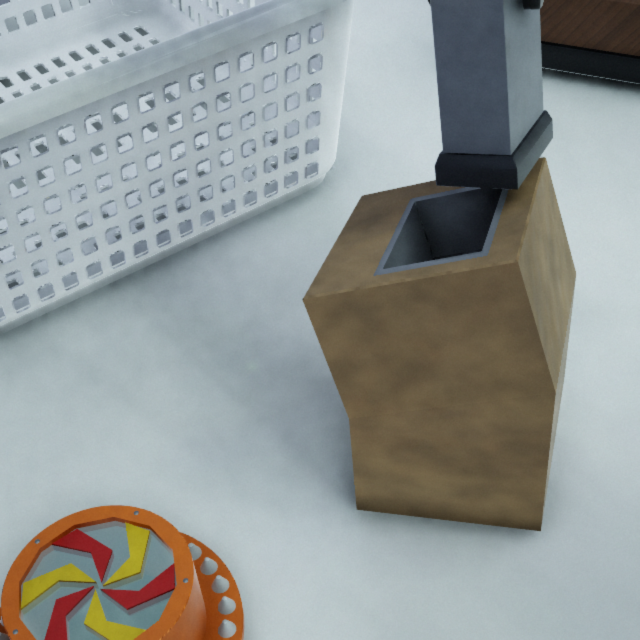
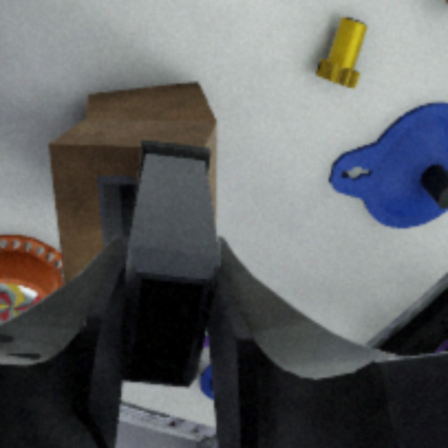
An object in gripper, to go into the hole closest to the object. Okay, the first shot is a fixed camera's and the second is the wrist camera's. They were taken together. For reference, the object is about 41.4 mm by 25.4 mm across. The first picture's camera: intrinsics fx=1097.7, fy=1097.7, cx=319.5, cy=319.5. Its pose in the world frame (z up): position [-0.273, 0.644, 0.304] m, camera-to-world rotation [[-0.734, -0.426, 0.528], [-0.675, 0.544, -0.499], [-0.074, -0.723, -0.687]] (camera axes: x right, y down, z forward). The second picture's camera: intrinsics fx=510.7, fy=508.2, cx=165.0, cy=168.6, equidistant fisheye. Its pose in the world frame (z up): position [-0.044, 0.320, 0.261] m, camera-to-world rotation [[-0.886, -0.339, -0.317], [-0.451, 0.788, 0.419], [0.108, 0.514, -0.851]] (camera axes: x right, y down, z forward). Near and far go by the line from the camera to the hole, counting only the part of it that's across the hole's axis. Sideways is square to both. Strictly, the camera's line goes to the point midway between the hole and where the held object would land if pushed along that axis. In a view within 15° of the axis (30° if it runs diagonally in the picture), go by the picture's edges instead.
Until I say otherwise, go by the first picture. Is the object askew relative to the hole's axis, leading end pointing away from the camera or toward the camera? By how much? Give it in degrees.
2.4° away
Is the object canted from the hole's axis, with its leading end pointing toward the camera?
No
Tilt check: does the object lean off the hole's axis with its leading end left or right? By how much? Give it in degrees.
11.5° left
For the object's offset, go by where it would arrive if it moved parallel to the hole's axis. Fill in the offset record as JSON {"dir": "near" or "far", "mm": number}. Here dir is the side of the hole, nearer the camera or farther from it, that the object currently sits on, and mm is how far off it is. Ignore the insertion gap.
{"dir": "far", "mm": 18.0}
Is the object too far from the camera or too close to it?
Too far from the camera, by 18.0 mm.
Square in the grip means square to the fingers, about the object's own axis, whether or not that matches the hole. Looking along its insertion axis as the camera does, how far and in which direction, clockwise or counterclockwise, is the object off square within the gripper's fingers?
It's 6.8° clockwise off square in the fingers.
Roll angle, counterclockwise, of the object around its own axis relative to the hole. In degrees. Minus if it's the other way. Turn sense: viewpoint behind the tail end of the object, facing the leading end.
-8.5
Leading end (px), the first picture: (496, 161)
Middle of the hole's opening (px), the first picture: (445, 224)
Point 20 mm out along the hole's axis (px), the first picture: (426, 165)
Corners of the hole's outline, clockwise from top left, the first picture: (414, 201), (504, 183), (481, 251), (382, 269)
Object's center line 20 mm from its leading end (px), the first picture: (492, 99)
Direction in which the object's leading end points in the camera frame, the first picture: [0.13, 0.86, 0.49]
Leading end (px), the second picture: (169, 194)
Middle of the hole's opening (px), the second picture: (140, 235)
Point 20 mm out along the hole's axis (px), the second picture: (126, 258)
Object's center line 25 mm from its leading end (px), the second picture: (168, 221)
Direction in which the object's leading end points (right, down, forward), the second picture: [0.02, -0.32, 0.95]
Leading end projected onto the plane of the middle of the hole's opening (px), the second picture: (173, 187)
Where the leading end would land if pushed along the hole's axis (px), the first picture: (502, 184)
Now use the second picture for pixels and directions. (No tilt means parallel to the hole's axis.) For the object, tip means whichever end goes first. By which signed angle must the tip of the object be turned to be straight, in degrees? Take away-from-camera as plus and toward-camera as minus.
-6.5°
